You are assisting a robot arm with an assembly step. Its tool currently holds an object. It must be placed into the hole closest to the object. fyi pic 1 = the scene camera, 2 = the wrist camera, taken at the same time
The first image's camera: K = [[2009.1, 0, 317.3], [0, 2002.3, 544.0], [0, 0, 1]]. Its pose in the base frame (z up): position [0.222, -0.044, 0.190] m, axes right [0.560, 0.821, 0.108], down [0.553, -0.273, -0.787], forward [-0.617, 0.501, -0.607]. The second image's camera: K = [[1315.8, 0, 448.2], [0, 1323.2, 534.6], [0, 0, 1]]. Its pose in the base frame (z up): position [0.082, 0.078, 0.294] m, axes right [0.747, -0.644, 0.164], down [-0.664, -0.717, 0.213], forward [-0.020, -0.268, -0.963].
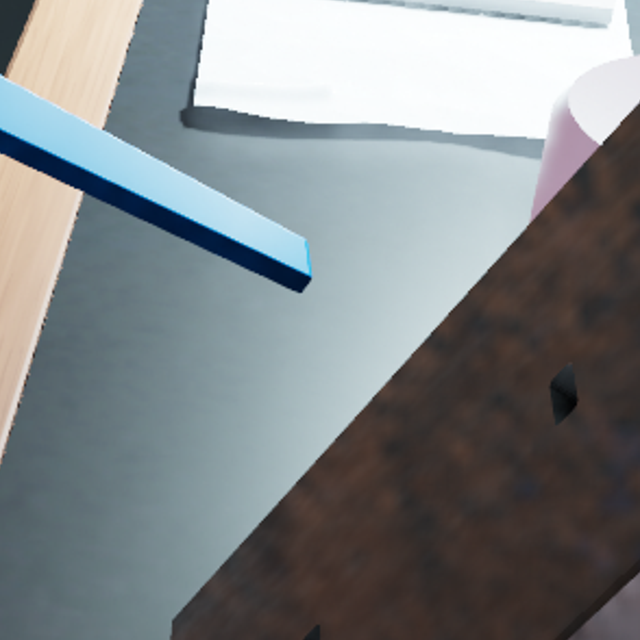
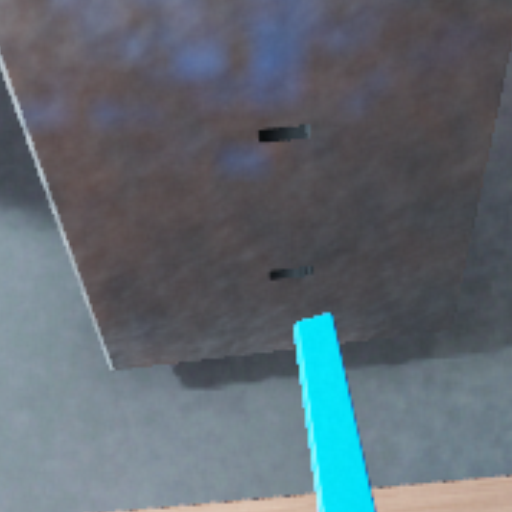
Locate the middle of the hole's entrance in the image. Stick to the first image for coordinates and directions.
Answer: (563, 393)
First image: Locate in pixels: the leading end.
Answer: (309, 269)
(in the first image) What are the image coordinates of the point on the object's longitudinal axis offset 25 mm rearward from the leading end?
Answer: (80, 154)
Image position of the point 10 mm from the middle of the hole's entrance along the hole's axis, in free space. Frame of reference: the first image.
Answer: (488, 344)
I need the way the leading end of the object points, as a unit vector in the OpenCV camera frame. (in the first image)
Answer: [0.86, 0.39, 0.32]
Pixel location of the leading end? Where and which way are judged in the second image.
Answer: (312, 317)
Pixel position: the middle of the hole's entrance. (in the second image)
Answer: (284, 134)
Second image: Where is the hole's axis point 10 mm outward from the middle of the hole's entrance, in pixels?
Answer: (293, 190)
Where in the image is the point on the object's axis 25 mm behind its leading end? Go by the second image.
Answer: (340, 475)
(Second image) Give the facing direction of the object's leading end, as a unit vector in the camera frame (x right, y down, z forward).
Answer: [-0.19, -0.97, 0.18]
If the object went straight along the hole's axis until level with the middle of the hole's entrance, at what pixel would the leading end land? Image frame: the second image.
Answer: (285, 147)
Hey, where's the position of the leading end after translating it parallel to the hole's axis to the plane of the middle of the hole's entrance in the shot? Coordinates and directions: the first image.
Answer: (540, 417)
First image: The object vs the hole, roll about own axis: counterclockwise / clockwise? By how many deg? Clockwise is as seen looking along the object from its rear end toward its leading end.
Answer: clockwise, 9 deg
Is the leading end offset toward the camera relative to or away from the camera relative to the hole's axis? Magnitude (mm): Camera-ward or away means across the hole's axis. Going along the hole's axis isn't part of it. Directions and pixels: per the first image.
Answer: away, 2 mm
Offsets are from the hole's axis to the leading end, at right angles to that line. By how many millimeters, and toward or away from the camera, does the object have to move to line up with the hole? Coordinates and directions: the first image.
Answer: 2 mm toward the camera.
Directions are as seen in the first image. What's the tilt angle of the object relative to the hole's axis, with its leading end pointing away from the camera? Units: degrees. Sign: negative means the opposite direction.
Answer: -1
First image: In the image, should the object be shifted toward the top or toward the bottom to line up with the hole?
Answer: Toward the top
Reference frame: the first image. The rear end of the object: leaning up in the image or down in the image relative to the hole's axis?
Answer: down
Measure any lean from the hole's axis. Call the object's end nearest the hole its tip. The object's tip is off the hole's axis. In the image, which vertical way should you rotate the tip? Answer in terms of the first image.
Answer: Down
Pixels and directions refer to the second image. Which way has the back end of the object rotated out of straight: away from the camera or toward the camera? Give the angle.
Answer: Away from the camera, 6°
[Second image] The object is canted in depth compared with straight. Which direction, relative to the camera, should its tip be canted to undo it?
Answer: Away from the camera
